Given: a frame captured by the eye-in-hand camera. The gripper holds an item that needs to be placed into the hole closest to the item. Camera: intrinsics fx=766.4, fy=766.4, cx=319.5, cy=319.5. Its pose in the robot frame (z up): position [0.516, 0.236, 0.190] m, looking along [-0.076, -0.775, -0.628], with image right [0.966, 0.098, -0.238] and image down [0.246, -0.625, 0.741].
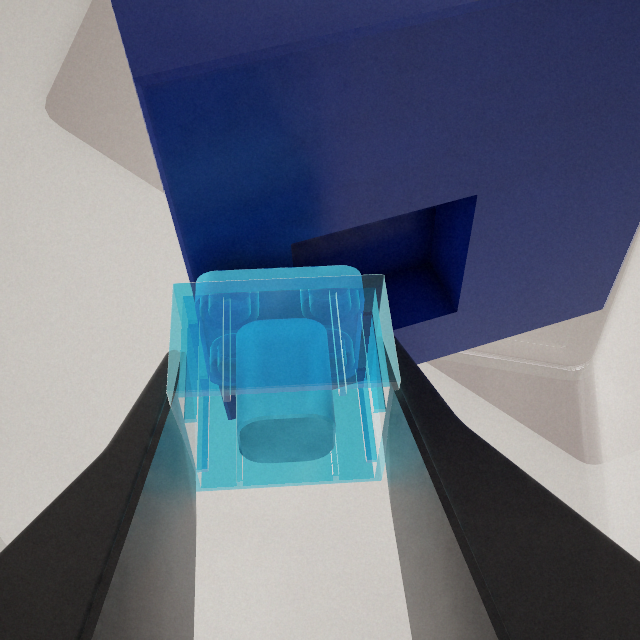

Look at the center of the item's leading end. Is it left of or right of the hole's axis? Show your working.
Leading end at (280, 316), hole at (383, 281)
Gap along the axis ≈ 5.8 mm
Pushed straight in, it lands at (271, 291)
Its miss has a component of 106.8 px left
Scale that way ≈ 5.56 px/mm
Offset = 106.8 / 5.56 = 19.2 mm
Final answer: Left

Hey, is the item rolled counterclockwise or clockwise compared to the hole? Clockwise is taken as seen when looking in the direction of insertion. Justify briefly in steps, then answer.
Across its leading end, its midline runs from (202, 320) to (357, 313)
Matched to the hole, that would run from (203, 322) to (357, 310)
So it's rolled about 3° clockwise
Final answer: Clockwise

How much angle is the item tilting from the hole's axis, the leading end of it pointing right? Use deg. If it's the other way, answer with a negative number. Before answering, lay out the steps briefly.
Leading end at (280, 316)
20 mm back along its center line: (285, 419)
If it were straight, that would be at (316, 413)
The difference has a component of 29.6 px left
At about 6.43 px/mm, that's 29.6 / 6.43 = 4.6 mm
Its rear end leans asin(4.6 / 20) = 13° that way, so its leading end points right
Final answer: +13

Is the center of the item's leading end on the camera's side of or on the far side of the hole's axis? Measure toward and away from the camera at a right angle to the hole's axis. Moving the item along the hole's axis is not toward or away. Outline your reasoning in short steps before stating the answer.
Leading end at (280, 316), hole at (383, 281)
Gap along the axis ≈ 5.8 mm
Pushed straight in, it lands at (271, 291)
Its miss has a component of 34.8 px towards the camera
Scale that way ≈ 3.35 px/mm
Offset = 34.8 / 3.35 = 10.4 mm
Final answer: Camera's side

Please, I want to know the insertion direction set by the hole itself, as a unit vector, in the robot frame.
[-0.53, 0.00, -0.85]

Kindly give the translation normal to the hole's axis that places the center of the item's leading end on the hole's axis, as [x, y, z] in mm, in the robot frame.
[18.4, -2.8, -11.4]

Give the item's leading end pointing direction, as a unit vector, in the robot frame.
[-0.31, 0.03, -0.95]

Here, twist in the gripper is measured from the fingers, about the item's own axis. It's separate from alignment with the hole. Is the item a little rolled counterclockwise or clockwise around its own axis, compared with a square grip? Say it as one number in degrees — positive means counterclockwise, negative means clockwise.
-2

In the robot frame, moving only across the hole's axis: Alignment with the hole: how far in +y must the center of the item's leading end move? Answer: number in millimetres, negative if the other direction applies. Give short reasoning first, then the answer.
Move right ≈ 19.2 mm, along [0.79, 0.36, -0.49]
Move away from the camera ≈ 10.4 mm, along [0.30, -0.93, -0.19]
y: 19.2 × 0.36 + 10.4 × -0.93 = -2.8 mm
Final answer: -2.8
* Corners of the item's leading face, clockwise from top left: (193, 269), (362, 261), (353, 356), (210, 363)
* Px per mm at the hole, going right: 5.4
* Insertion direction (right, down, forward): [-0.31, -0.76, 0.57]
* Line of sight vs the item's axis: 53 degrees
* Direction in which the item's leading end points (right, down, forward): [-0.07, -0.80, 0.60]
